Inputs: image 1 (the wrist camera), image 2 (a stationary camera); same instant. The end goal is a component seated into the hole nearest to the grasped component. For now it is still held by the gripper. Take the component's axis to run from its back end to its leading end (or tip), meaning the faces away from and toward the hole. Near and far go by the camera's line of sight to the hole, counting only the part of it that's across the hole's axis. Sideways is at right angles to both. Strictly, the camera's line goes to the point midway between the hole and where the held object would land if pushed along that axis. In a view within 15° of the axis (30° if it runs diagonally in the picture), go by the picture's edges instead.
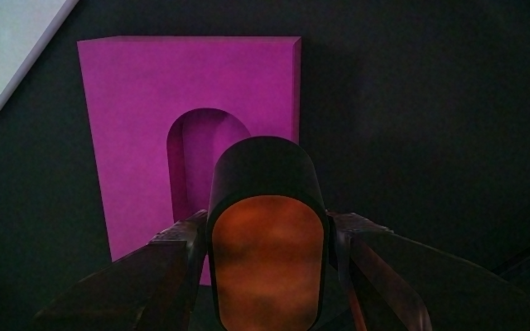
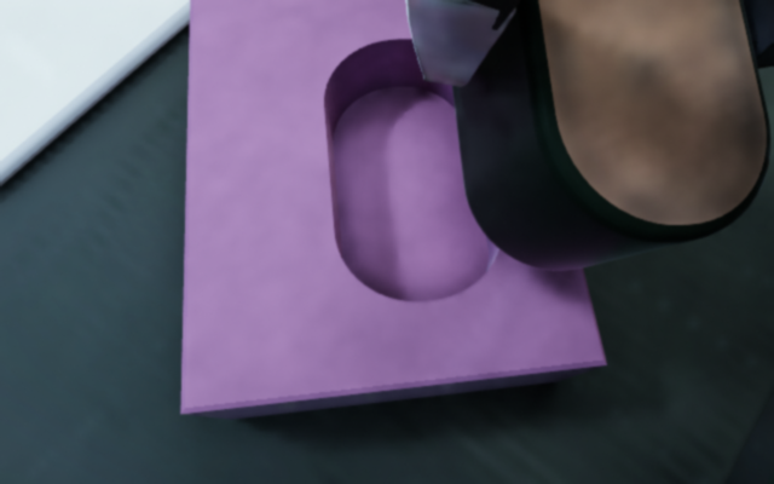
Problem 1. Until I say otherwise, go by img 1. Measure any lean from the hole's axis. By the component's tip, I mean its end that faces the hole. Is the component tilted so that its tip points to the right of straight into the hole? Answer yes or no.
no
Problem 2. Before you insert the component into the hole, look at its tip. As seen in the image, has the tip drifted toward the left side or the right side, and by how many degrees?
The left side, 14 degrees
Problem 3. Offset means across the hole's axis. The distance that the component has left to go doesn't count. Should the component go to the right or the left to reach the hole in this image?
The left
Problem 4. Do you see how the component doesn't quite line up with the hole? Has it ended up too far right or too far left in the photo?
It's ended up too far right.
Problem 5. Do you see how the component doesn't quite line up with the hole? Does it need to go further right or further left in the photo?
It needs to go further left.
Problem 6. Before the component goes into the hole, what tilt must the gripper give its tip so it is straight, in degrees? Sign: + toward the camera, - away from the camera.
-5°
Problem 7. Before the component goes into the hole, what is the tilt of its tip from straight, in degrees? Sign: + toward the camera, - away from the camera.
+5°
